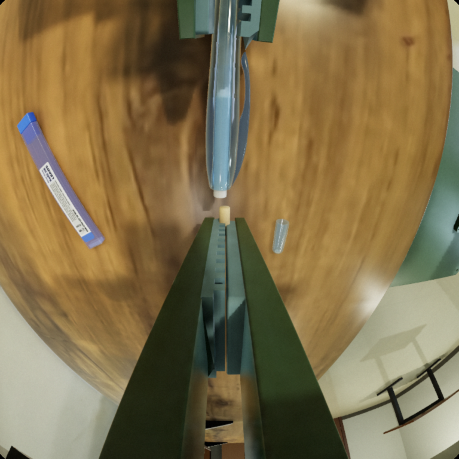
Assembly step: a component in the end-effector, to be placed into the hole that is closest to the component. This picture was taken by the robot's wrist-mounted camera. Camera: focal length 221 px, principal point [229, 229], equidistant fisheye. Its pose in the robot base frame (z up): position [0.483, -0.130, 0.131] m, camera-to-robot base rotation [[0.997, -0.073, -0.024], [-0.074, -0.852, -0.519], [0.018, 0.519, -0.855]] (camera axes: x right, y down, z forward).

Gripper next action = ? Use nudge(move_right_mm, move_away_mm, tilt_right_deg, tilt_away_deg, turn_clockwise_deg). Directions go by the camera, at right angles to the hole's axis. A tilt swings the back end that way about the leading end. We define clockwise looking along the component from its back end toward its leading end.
nudge(-1.6, 2.2, -1, 6, 0)
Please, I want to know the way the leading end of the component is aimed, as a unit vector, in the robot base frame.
[0.09, 0.98, -0.20]
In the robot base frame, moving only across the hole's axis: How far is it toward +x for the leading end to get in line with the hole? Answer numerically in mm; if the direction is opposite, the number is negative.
-1.6
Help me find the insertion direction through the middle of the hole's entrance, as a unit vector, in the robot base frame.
[0.11, 0.99, -0.09]
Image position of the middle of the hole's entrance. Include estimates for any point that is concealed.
[220, 196]
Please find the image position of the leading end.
[224, 206]
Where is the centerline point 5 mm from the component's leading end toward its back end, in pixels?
[224, 221]
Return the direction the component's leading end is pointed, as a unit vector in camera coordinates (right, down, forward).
[0.01, -0.94, -0.34]
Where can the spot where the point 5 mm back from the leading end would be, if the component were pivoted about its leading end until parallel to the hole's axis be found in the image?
[224, 220]
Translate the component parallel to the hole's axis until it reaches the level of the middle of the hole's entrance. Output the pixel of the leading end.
[224, 198]
